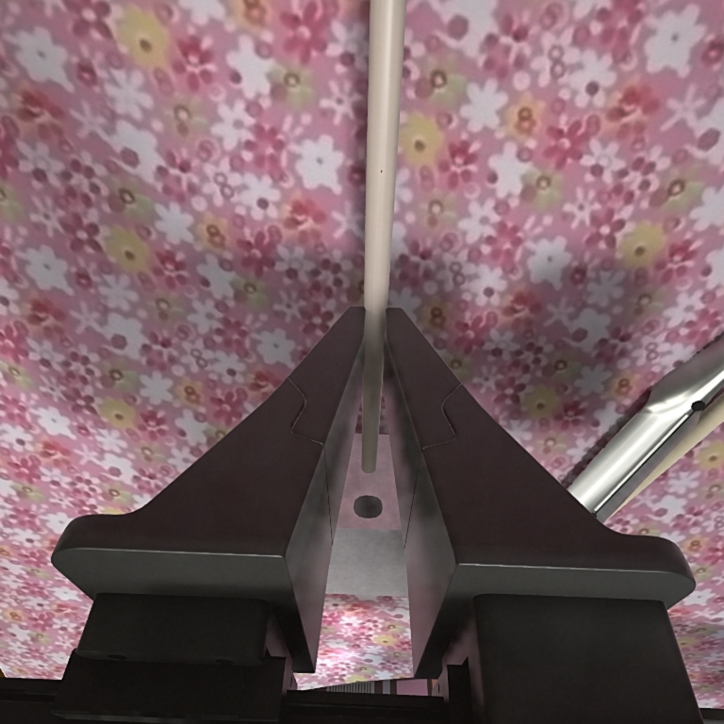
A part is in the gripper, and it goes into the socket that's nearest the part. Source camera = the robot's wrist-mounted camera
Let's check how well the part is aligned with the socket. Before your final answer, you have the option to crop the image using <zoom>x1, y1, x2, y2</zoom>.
<zoom>240, 410, 440, 610</zoom>
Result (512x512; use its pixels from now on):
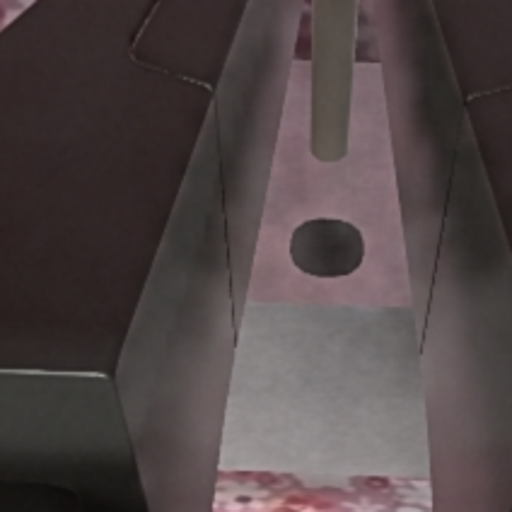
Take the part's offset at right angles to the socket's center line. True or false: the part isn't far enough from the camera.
True
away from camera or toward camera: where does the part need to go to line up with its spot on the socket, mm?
away from camera, 2.2 mm
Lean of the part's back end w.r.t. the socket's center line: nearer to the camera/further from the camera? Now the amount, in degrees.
0°
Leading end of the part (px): [329, 150]
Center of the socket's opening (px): [327, 247]
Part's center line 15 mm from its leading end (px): [333, 52]
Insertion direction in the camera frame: [-0.02, 0.82, 0.57]
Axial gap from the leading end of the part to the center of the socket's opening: 19.0 mm
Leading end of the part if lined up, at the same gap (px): [331, 137]
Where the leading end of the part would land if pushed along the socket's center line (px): [324, 261]
